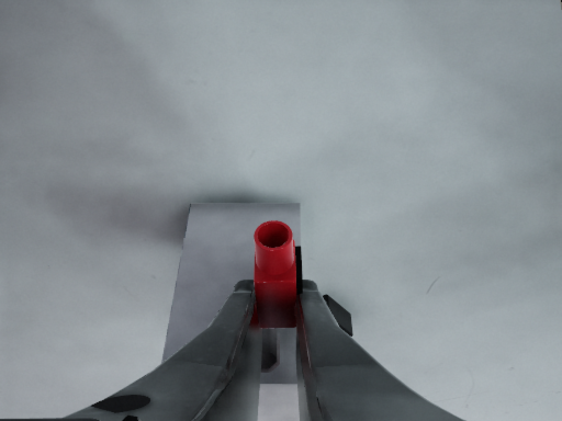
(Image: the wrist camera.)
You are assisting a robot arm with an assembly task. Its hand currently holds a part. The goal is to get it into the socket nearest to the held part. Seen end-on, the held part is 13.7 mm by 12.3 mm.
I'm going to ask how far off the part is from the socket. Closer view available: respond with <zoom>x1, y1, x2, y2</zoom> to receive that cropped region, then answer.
<zoom>170, 200, 380, 410</zoom>
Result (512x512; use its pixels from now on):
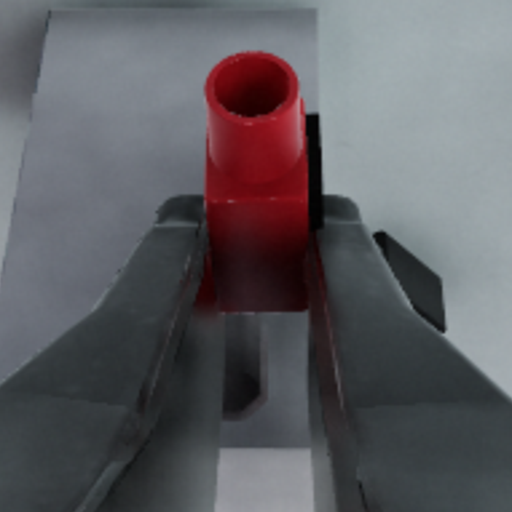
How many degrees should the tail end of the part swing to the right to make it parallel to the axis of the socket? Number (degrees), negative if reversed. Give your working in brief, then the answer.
Leading end at (269, 260)
30 mm back along its center line: (260, 105)
If it were straight, that would be at (266, 102)
The difference has a component of 5.4 px to the left
At about 10.13 px/mm, that's 5.4 / 10.13 = 0.5 mm
Its tail end leans asin(0.5 / 30) = 1° that way, so its leading end points to the right
Answer: 1
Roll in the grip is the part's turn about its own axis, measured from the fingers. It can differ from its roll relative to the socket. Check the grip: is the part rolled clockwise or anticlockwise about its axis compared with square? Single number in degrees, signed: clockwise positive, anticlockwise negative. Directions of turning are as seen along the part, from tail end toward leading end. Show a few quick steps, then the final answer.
Across its leading end, its midline runs from (217, 262) to (322, 259)
Square in the fingers, that would run from (217, 260) to (322, 260)
So it's rolled about 1° anticlockwise
Answer: -1
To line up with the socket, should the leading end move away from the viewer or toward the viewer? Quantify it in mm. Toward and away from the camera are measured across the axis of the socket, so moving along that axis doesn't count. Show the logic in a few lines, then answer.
Leading end at (269, 260), socket at (207, 356)
Gap along the axis ≈ 19.9 mm
Pushed straight in, it lands at (271, 340)
Its miss has a component of 10.7 px away from the viewer
Scale that way ≈ 7.11 px/mm
Offset = 10.7 / 7.11 = 1.5 mm
Answer: toward, 1.5 mm
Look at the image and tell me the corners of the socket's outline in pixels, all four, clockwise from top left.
(158, 304), (261, 304), (260, 412), (149, 412)
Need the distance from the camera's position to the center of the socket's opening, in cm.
16.1 cm
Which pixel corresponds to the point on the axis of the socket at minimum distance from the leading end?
(198, 277)
